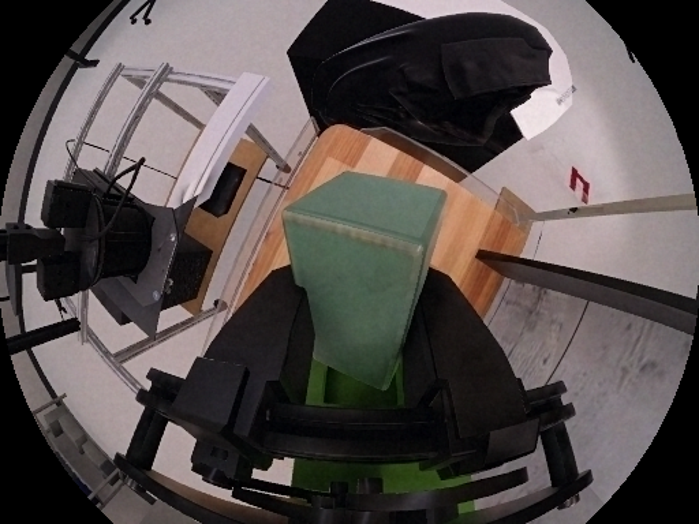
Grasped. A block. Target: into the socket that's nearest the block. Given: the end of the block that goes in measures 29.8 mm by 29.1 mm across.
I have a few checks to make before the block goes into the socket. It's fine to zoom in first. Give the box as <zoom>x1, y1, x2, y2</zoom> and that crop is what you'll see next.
<zoom>210, 130, 600, 520</zoom>
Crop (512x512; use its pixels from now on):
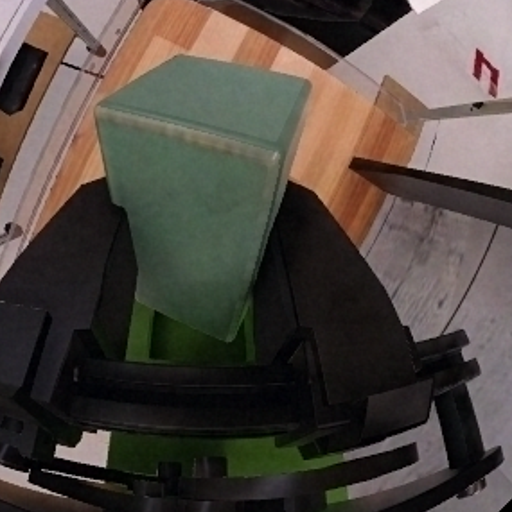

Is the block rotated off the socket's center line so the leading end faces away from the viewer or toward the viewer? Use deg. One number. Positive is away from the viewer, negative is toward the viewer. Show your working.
Leading end at (203, 285)
50 mm back along its center line: (213, 142)
If it were straight, that would be at (218, 136)
The difference has a component of 6.3 px toward the viewer
At about 2.65 px/mm, that's 6.3 / 2.65 = 2.4 mm
Its rear end leans asin(2.4 / 50) = 3° that way, so its leading end points away from the viewer
Answer: 3

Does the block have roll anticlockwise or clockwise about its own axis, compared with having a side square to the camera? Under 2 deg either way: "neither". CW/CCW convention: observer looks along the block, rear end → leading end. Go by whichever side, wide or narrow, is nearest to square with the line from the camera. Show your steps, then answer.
Across its leading end, its midline runs from (159, 266) to (250, 303)
Square to the camera, that would run from (153, 281) to (253, 288)
So it's rolled about 21° clockwise
Answer: clockwise

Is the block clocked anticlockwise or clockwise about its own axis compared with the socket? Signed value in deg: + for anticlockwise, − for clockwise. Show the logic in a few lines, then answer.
Across its leading end, its midline runs from (159, 266) to (250, 303)
Matched to the socket, that would run from (153, 283) to (253, 285)
So it's rolled about 25° clockwise
Answer: -25

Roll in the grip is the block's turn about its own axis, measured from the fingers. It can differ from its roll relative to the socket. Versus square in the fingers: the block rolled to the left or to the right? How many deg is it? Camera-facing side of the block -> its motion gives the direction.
25 deg left

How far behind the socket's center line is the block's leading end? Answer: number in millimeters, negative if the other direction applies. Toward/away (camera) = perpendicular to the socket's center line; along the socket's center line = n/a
0.2
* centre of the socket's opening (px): (200, 316)
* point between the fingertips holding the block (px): (197, 209)
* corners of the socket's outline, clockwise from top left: (154, 275), (246, 277), (254, 360), (145, 358)
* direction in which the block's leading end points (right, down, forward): [0.01, 0.78, 0.63]
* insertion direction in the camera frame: [-0.01, 0.80, 0.59]
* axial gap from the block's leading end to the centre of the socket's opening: 19.4 mm
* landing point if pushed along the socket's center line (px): (199, 315)
